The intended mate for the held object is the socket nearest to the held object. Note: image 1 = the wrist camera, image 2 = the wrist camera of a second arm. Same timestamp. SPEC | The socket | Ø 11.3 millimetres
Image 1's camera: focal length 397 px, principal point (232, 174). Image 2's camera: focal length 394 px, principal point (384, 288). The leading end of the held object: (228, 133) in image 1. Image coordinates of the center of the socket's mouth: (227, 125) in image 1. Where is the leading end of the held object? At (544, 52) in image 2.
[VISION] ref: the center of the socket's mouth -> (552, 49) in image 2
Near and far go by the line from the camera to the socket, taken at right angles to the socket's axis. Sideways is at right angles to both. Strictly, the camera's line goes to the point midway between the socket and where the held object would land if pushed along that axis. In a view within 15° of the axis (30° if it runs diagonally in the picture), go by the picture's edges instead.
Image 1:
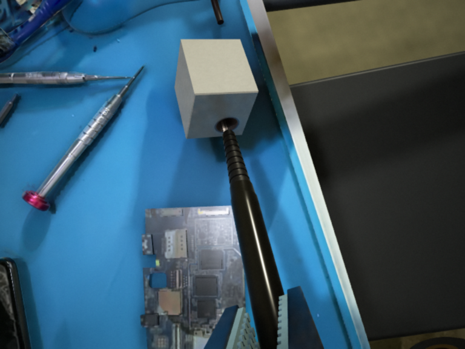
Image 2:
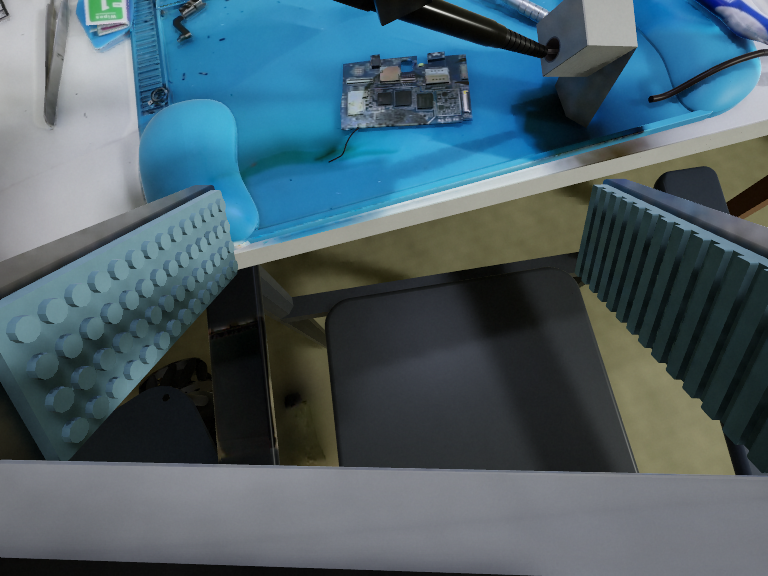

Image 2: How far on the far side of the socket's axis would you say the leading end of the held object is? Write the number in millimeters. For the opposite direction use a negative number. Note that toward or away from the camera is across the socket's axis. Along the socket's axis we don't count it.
+2.1
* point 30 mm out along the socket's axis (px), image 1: (241, 175)
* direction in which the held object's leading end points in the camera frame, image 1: [-0.17, -0.75, 0.64]
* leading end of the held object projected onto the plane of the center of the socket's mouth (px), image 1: (226, 128)
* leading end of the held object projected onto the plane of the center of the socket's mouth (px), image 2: (548, 52)
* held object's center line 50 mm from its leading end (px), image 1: (247, 212)

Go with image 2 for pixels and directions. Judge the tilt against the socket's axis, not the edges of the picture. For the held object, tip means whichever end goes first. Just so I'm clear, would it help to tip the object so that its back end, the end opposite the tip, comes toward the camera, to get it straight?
No

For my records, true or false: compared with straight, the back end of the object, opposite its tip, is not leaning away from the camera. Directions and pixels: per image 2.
True
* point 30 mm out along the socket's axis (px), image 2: (508, 48)

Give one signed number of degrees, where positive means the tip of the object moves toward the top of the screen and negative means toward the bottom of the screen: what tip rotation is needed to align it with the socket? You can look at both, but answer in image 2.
10.8
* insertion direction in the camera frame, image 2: [0.93, -0.17, 0.32]

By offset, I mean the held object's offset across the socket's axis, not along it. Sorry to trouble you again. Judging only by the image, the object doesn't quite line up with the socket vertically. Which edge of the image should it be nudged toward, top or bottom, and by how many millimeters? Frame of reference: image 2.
Top, 1.6 mm
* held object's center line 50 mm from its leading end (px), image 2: (479, 30)
